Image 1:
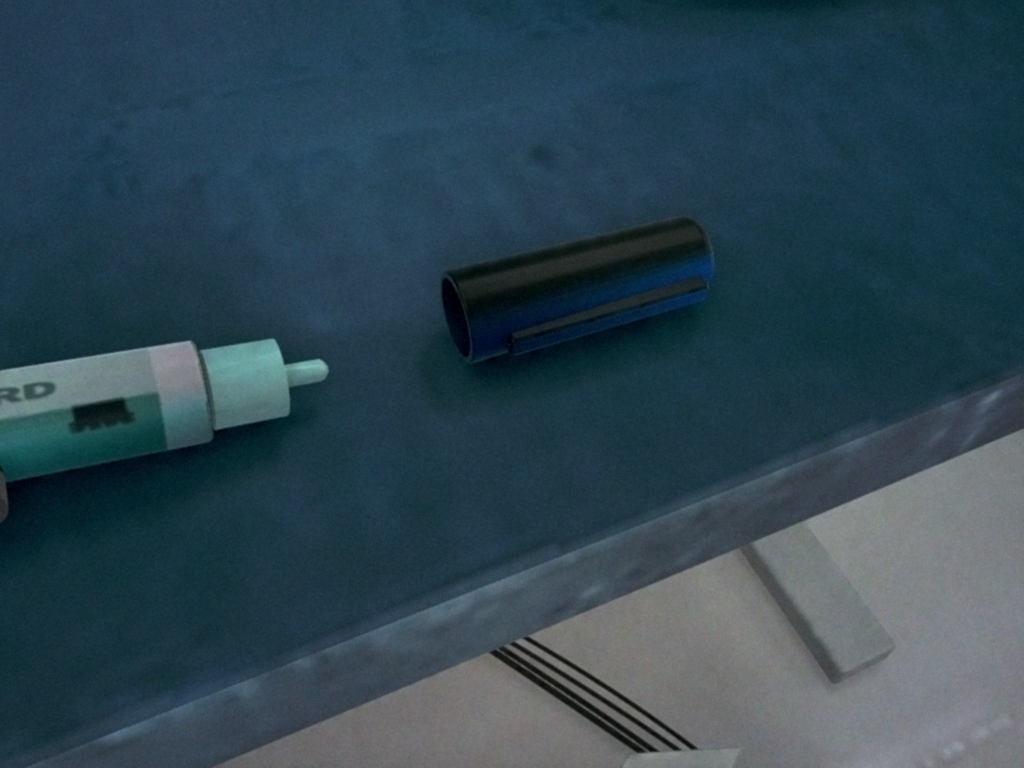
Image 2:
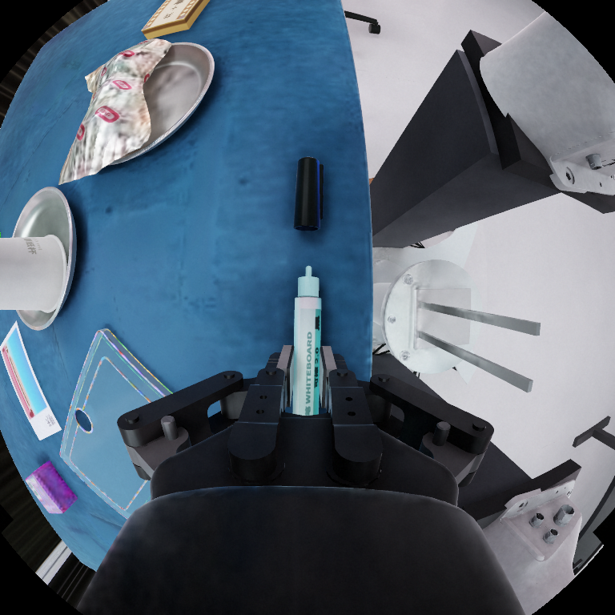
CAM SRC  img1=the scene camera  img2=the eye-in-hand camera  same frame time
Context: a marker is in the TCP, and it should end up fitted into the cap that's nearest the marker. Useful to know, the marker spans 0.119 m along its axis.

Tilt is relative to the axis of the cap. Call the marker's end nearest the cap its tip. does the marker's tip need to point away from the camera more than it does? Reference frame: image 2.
no

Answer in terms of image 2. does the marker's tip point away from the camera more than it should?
yes

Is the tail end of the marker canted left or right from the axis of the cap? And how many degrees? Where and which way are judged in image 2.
0°

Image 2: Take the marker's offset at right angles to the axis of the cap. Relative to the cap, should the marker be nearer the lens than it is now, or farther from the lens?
Nearer
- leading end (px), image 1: (328, 368)
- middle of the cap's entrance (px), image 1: (455, 317)
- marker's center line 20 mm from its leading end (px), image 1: (201, 391)
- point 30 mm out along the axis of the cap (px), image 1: (280, 366)
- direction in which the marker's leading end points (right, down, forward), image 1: [0.91, -0.18, 0.38]
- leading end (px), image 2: (308, 265)
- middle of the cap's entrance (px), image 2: (306, 228)
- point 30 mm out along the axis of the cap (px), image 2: (305, 277)
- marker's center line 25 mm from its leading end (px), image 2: (308, 306)
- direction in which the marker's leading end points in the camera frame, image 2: [0.02, -1.00, 0.06]
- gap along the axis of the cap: 22.8 mm
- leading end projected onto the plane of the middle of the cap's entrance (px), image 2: (309, 229)
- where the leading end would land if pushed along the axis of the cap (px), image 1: (459, 331)
